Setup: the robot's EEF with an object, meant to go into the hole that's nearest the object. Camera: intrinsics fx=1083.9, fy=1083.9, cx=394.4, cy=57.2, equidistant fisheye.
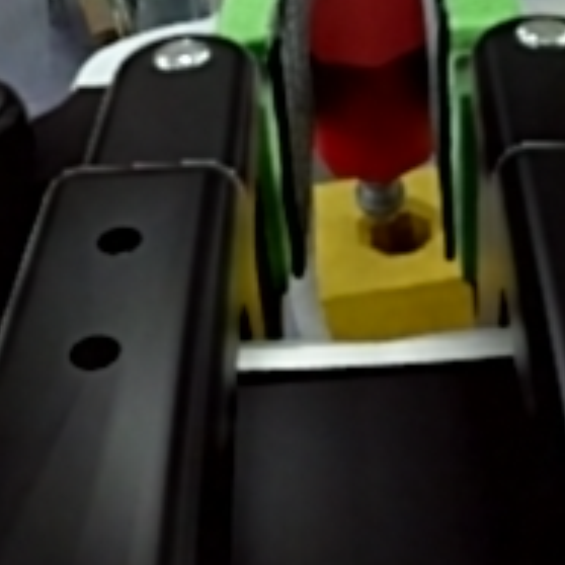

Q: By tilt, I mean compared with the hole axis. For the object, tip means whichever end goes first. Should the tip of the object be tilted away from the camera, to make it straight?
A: No
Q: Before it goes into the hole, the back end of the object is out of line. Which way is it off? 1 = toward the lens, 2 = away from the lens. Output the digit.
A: 1
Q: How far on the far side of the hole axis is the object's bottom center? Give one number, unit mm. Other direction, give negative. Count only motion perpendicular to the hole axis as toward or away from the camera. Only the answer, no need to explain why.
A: 0
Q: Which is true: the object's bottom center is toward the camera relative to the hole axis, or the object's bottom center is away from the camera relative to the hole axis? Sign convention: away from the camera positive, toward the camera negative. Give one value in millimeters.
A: 0
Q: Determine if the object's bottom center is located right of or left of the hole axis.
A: left
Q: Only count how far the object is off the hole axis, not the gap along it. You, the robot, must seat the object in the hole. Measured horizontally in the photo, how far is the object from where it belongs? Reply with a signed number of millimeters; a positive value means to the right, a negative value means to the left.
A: -2 mm
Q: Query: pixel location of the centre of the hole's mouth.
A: (398, 226)
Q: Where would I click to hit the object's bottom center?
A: (382, 214)
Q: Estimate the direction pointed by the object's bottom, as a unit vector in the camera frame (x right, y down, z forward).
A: [0.05, 0.71, 0.71]
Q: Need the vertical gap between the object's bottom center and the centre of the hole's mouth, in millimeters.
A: 3 mm
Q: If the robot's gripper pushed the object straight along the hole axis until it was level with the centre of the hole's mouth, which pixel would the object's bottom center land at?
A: (385, 229)
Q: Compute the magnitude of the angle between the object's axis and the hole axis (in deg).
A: 12 deg
